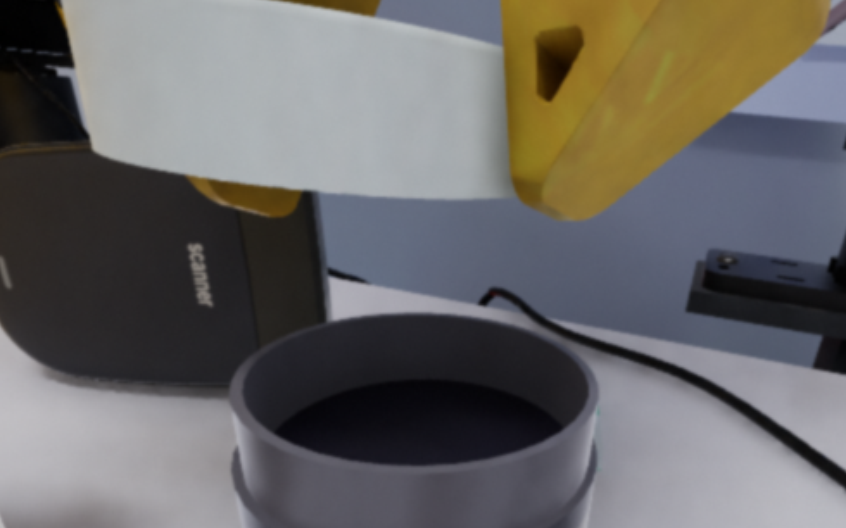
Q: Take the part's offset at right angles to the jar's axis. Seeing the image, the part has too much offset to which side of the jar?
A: The left
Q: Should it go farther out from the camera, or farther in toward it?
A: Farther in toward the camera, 14.0 mm.
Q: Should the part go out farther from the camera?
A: No
